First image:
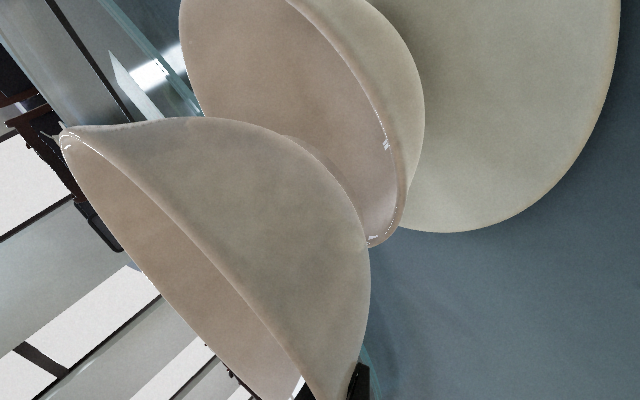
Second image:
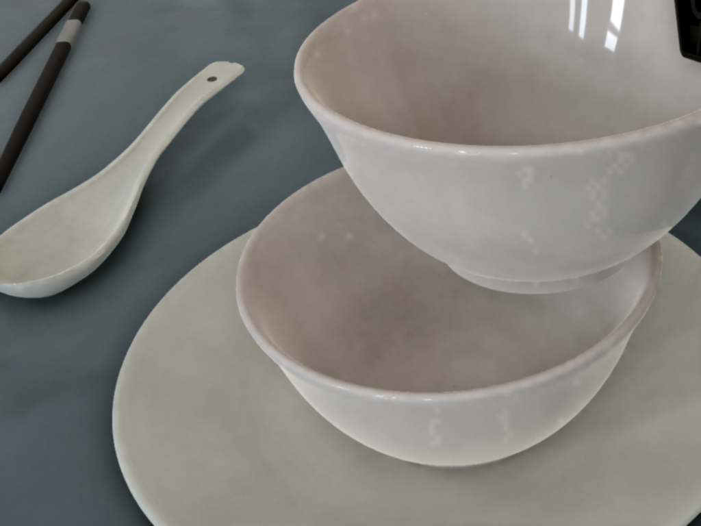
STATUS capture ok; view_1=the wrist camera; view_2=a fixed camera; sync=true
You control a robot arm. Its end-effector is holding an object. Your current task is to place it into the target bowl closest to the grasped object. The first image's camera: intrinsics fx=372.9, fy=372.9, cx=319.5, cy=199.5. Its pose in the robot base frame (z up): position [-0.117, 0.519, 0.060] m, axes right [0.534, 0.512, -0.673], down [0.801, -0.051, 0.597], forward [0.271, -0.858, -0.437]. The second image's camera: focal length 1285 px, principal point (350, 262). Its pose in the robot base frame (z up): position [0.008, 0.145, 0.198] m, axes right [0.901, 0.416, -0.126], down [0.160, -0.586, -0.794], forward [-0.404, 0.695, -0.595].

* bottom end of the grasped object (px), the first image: (308, 194)
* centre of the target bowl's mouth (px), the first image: (277, 135)
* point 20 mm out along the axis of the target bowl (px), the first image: (235, 164)
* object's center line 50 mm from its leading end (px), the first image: (201, 287)
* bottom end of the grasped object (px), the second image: (538, 239)
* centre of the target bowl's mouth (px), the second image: (444, 253)
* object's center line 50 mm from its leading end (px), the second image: (530, 58)
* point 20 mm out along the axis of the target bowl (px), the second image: (438, 190)
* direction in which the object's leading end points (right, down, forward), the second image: [0.11, 0.84, 0.53]
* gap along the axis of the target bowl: 5.4 mm
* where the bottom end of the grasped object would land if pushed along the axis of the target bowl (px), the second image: (539, 256)
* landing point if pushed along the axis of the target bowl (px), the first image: (318, 186)
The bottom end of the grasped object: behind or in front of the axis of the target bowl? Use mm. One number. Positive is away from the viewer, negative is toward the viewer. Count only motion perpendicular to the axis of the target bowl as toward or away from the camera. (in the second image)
-4.4
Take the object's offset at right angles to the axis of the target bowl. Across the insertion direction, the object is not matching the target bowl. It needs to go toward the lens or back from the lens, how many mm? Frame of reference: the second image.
Back from the lens, 4.4 mm.
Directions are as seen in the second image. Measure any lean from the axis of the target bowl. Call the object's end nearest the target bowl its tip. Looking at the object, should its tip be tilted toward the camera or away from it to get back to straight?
away
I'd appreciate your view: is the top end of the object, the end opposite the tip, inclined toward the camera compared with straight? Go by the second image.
No
